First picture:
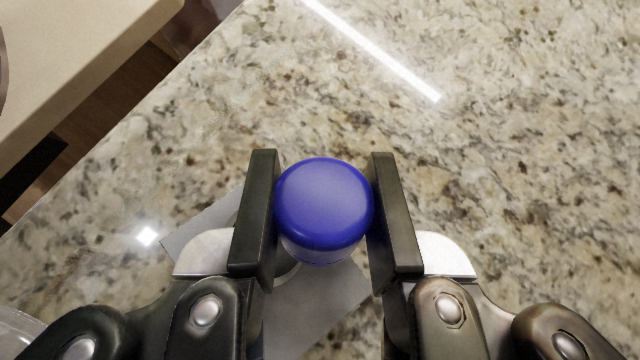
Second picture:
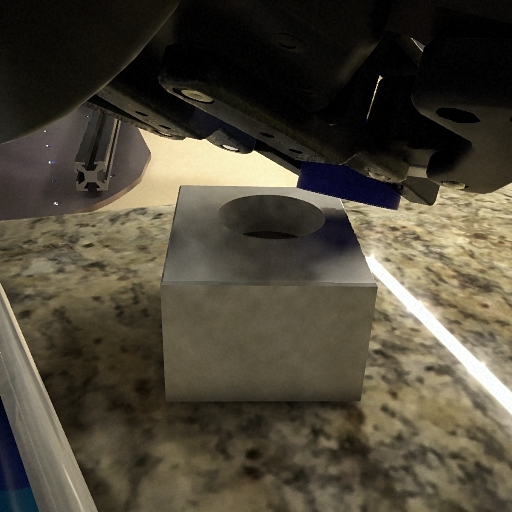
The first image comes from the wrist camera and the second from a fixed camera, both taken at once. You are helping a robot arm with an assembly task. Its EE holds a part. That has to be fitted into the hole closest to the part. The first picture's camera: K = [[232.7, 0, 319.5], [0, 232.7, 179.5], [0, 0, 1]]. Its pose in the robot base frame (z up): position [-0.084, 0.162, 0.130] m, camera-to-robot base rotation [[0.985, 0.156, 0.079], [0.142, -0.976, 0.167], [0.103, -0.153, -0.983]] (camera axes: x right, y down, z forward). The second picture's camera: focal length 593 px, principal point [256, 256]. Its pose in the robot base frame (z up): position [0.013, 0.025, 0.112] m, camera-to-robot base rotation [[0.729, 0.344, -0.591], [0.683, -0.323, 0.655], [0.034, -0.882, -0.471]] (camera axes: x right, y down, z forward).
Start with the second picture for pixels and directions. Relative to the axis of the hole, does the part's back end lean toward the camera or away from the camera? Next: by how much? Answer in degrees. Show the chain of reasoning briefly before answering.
If it were straight, the part would be seen about 68° from end-on
It's seen about 91° from end-on
Its back end leans 91 - 68 = 23° away from the camera, so its leading end points toward the camera
Answer: Away, 23°
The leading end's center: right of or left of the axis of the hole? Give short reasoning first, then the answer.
Leading end at [346, 199], hole at [271, 215]
Gap along the axis ≈ 8.3 mm
Pushed straight in, it lands at [343, 225]
Its miss has a component of 72.4 px right
Scale that way ≈ 3.33 px/mm
Offset = 72.4 / 3.33 = 21.7 mm
Answer: Right
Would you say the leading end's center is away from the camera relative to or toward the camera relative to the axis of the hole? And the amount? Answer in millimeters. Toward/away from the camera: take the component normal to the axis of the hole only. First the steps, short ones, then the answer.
Leading end at [346, 199], hole at [271, 215]
Gap along the axis ≈ 8.3 mm
Pushed straight in, it lands at [343, 225]
Its miss has a component of 4.5 px toward the camera
Scale that way ≈ 1.37 px/mm
Offset = 4.5 / 1.37 = 3.3 mm
Answer: Toward, 3.3 mm
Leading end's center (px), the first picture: [320, 223]
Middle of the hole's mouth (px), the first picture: [264, 243]
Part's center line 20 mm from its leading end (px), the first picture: [323, 197]
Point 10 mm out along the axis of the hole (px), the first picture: [260, 246]
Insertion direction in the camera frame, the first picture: [-0.10, 0.15, 0.98]
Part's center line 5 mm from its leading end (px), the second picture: [350, 182]
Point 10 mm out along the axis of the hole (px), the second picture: [272, 184]
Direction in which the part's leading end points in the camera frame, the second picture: [-0.22, 0.97, 0.11]
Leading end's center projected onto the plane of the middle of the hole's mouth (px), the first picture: [318, 223]
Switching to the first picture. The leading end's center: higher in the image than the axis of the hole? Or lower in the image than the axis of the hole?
Higher
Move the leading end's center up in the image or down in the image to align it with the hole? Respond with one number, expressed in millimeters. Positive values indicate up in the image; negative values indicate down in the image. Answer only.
-7.6
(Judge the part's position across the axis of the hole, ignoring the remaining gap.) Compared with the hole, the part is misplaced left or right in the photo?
Right
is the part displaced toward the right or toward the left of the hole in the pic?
toward the right
